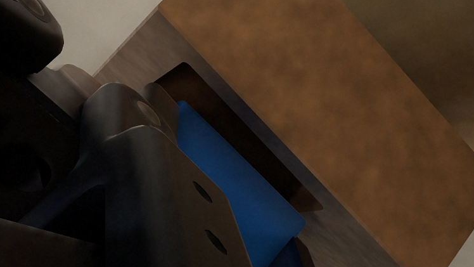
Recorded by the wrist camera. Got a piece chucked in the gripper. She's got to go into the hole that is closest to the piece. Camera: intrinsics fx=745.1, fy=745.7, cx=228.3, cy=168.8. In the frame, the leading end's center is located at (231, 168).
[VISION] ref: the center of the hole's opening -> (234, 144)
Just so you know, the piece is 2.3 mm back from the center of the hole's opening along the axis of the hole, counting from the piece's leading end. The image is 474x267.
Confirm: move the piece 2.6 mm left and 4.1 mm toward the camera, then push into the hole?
Not yet. Swing the piece's rear end 3 deg away from the camera, pivoting on its leading end. Roll it 4 deg clockwise, as seen from its rear end. Then make that move, and slide it straight in.
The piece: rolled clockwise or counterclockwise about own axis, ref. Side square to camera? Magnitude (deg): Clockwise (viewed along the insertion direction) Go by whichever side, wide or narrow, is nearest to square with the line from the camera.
clockwise, 8 deg
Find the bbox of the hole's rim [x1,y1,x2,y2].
[148, 58, 326, 216]
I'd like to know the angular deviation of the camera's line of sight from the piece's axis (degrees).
66 deg
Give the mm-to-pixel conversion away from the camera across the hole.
2.0
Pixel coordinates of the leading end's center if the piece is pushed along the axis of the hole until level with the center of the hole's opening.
(238, 159)
